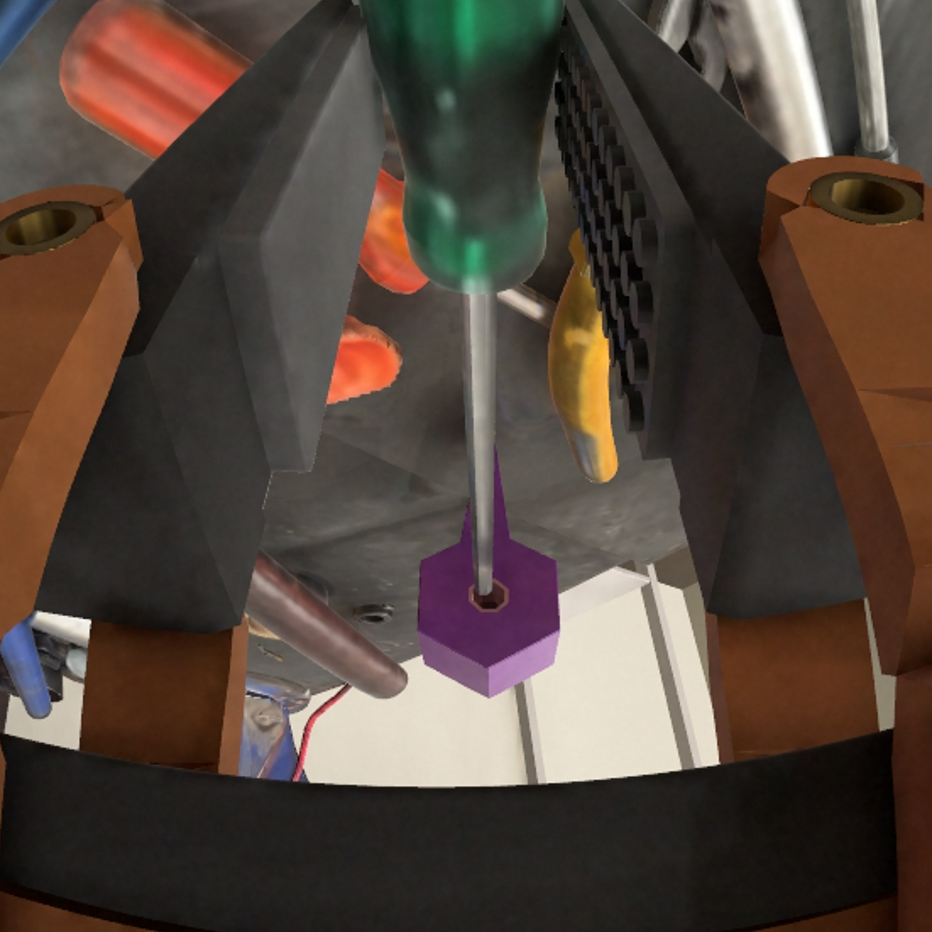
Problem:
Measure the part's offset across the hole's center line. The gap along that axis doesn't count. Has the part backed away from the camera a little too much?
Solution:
No

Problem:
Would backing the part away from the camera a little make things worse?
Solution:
No

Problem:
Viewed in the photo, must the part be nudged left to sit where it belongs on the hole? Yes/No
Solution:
No
